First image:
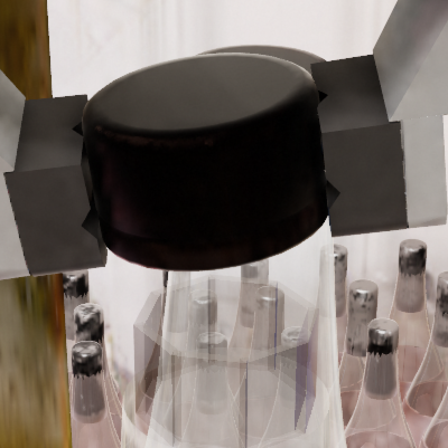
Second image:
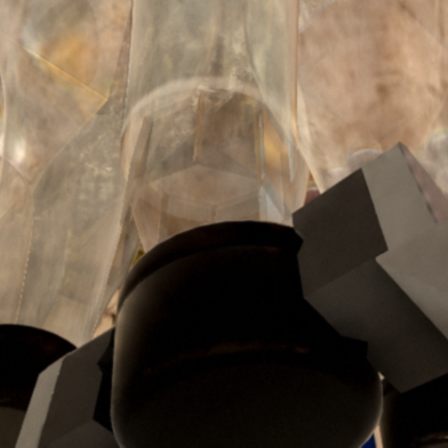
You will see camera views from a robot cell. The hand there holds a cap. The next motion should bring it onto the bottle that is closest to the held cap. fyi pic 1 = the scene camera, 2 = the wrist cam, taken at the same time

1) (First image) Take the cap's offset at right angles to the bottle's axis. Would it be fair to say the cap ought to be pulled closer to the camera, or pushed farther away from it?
pulled

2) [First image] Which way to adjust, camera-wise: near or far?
Near.

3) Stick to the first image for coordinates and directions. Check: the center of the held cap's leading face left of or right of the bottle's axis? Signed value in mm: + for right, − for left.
-2

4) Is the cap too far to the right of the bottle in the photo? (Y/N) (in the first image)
N

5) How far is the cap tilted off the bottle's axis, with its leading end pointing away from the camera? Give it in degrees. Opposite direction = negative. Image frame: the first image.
0

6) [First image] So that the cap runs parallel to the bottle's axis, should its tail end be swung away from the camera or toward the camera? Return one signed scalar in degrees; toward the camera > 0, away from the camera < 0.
0
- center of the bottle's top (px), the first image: (227, 316)
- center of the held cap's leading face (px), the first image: (215, 217)
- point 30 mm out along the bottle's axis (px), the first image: (228, 99)
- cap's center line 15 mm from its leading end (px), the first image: (199, 110)
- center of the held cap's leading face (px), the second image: (234, 304)
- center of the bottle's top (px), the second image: (205, 221)
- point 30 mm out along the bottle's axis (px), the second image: (195, 430)
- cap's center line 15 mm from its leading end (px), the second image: (246, 409)
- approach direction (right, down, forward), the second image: [0.04, -0.68, 0.73]
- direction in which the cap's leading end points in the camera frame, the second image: [-0.06, -0.62, 0.78]
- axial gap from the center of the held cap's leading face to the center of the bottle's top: 12 mm
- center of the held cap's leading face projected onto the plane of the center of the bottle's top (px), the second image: (234, 233)
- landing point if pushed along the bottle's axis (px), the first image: (215, 300)

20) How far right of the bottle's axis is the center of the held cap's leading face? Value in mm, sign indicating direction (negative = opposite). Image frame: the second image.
4

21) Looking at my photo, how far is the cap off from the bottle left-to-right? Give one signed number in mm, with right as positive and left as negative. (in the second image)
+4 mm
